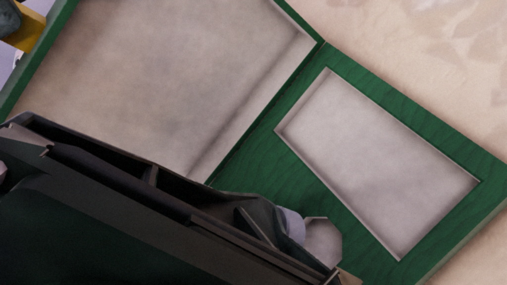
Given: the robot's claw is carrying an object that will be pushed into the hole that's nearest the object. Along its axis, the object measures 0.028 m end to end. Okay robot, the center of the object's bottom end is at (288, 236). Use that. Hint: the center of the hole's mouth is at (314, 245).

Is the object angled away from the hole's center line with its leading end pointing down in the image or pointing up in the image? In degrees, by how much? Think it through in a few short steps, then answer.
Leading end at (288, 236)
10 mm back along its center line: (273, 232)
If it were straight, that would be at (277, 235)
The difference has a component of 2.5 px up in the image
At about 2.1 px/mm, that's 2.5 / 2.1 = 1.2 mm
Its tail end leans asin(1.2 / 10) = 7° that way, so its leading end points down in the image
Answer: down, 7 deg

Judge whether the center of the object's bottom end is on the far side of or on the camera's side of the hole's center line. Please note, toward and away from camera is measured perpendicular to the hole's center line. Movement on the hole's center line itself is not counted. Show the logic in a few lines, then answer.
Leading end at (288, 236), hole at (314, 245)
Gap along the axis ≈ 11.6 mm
Pushed straight in, it lands at (299, 238)
Its miss has a component of 15.7 px away from the camera
Scale that way ≈ 1.71 px/mm
Offset = 15.7 / 1.71 = 9.2 mm
Answer: far side

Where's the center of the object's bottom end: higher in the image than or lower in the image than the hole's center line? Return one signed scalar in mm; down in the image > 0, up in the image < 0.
-2.3

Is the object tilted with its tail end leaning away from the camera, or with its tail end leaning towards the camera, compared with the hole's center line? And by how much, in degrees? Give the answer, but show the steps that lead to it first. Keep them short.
If it were straight, the object would be seen about 32° from end-on
It's seen about 48° from end-on
Its tail end leans 48 - 32 = 16° away from the camera, so its leading end points towards the camera
Answer: away, 16 deg
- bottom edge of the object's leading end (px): (282, 263)
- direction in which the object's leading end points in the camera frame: [0.77, 0.36, 0.53]
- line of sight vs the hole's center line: 28 deg
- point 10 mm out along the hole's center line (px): (305, 243)
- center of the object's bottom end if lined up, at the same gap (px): (303, 243)
